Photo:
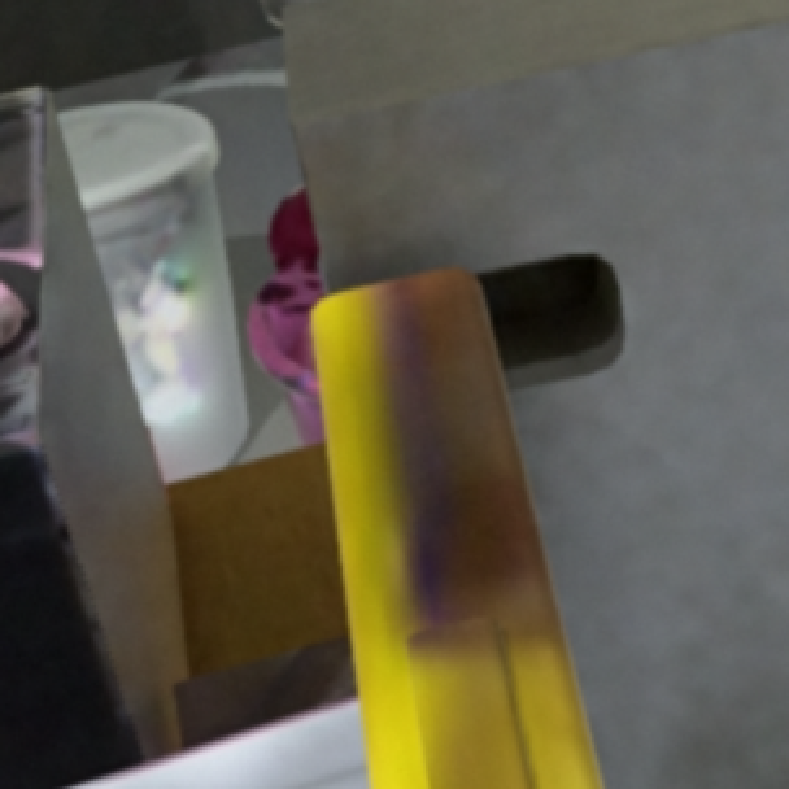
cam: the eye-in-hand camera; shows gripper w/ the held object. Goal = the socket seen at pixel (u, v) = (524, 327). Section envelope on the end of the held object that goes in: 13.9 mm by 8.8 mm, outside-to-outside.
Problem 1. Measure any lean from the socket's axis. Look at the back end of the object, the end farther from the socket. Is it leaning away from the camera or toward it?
Away
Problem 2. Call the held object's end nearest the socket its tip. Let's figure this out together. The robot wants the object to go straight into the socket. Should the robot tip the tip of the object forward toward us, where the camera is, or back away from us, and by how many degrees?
Back away from us, 16.1 degrees.
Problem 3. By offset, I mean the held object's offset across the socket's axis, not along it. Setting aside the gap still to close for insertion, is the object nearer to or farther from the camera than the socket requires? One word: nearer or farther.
nearer
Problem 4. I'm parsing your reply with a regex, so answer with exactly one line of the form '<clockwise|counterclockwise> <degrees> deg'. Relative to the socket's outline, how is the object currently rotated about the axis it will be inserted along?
counterclockwise 2.6 deg
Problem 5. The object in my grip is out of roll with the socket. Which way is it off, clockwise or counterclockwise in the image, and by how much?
Counterclockwise, by 2.6°.
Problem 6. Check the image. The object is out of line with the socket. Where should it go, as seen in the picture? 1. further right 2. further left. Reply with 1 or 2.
1
